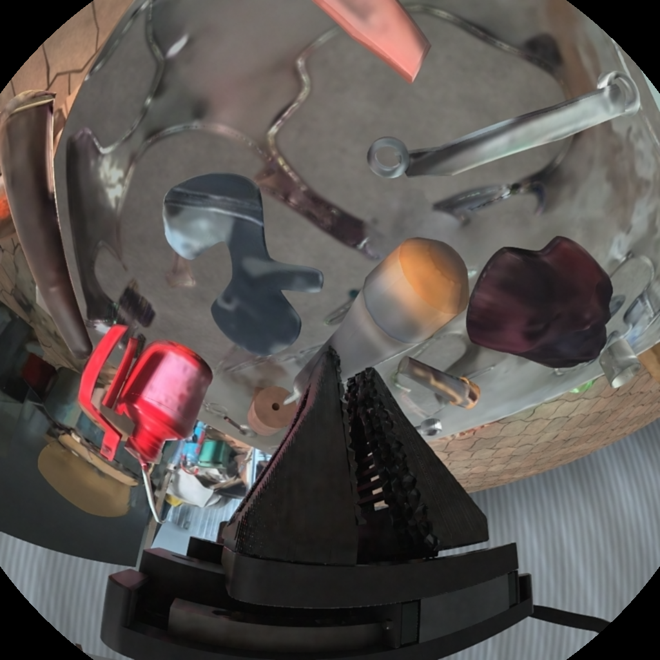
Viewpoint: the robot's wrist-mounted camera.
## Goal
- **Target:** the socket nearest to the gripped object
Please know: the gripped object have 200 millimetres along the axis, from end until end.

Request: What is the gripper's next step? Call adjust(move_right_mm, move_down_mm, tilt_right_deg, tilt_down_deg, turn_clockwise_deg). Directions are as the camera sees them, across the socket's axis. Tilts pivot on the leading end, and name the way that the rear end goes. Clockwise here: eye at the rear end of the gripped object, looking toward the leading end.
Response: adjust(-3.8, -0.8, 1, -4, 0)

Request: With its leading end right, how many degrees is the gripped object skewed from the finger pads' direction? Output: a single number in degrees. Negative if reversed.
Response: -0.5

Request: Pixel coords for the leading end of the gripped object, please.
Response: (284, 403)

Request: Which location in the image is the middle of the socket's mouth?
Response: (275, 406)

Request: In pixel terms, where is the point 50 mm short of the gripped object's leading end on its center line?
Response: (298, 392)

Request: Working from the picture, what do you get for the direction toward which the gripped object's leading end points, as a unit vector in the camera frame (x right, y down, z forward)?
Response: [-0.35, 0.40, 0.85]

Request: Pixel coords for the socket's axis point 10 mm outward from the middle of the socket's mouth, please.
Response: (277, 404)

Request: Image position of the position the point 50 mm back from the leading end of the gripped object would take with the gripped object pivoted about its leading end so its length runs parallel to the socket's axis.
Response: (300, 387)

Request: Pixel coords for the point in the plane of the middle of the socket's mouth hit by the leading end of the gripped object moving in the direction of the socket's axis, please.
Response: (279, 408)
